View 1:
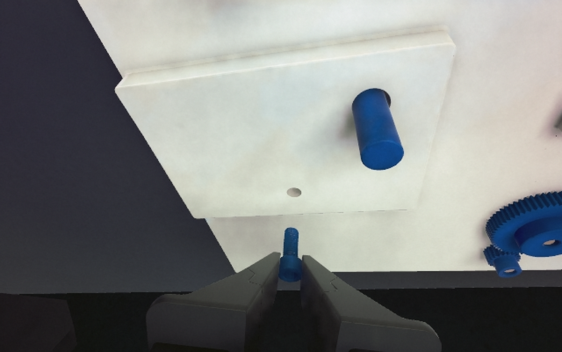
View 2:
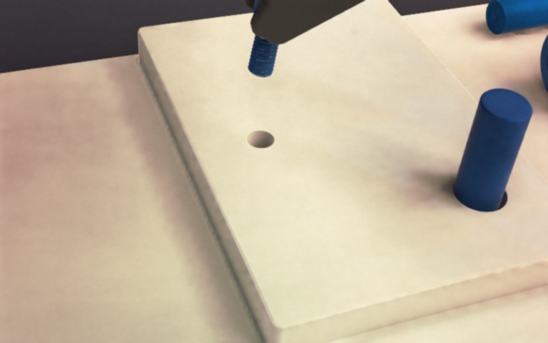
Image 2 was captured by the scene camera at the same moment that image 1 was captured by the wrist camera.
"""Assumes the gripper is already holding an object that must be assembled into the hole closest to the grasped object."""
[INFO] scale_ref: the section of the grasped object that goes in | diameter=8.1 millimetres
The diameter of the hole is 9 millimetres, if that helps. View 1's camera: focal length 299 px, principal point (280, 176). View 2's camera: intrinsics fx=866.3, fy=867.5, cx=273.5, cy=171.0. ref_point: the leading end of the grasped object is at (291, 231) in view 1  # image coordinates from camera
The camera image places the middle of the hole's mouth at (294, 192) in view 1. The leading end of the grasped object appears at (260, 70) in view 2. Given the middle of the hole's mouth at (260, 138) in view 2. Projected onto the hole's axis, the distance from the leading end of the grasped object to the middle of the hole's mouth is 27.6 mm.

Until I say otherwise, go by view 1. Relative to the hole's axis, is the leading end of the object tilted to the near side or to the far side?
Far side
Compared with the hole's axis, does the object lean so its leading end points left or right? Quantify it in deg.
Left, 1°
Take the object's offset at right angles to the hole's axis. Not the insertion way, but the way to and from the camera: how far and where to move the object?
1.8 mm closer to the camera
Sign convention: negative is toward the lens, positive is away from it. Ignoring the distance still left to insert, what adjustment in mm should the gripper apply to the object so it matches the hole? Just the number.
-1.8
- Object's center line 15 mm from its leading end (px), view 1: (290, 253)
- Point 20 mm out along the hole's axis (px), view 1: (292, 219)
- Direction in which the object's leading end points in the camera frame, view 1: [0.06, -0.63, 0.78]
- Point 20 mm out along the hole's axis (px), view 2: (264, 90)
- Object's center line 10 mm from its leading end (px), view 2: (266, 43)
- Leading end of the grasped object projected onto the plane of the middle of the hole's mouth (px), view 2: (255, 139)
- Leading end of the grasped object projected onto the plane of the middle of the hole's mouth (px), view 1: (293, 194)
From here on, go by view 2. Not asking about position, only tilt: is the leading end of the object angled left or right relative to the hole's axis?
Left
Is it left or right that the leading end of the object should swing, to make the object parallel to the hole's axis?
Right
